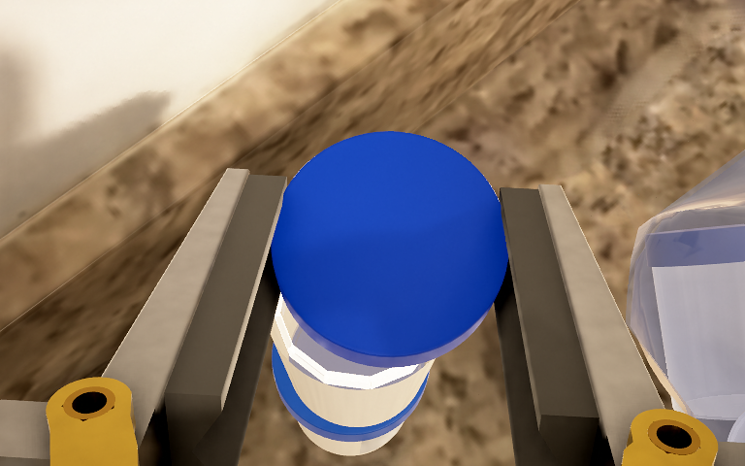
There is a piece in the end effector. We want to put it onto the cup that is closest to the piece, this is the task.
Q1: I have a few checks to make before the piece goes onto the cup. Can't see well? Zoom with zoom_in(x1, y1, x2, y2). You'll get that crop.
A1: zoom_in(210, 0, 630, 420)
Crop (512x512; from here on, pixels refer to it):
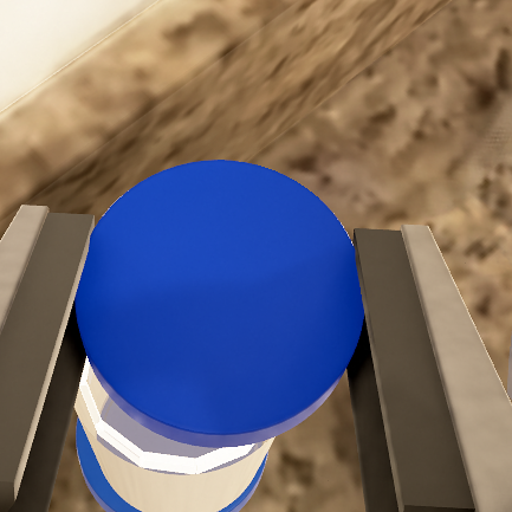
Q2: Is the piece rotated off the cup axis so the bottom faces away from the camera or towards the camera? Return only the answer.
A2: away
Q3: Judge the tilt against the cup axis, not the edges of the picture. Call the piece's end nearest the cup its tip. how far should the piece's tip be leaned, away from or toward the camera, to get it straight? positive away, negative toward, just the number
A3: -4°
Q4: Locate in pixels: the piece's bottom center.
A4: (218, 310)
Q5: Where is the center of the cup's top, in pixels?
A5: (183, 361)
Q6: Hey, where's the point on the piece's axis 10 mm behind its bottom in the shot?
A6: (220, 290)
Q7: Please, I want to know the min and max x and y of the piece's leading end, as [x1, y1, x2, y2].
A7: [80, 183, 355, 447]
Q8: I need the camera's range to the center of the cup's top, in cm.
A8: 20.2 cm
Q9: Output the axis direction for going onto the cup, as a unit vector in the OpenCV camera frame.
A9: [-0.03, 0.39, 0.92]
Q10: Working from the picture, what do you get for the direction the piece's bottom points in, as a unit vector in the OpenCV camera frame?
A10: [-0.01, 0.32, 0.95]
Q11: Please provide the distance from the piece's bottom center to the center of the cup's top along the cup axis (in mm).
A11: 26.3 mm
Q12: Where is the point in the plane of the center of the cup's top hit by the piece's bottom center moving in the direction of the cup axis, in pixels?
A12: (212, 362)
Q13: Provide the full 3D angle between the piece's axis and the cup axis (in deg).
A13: 4 degrees
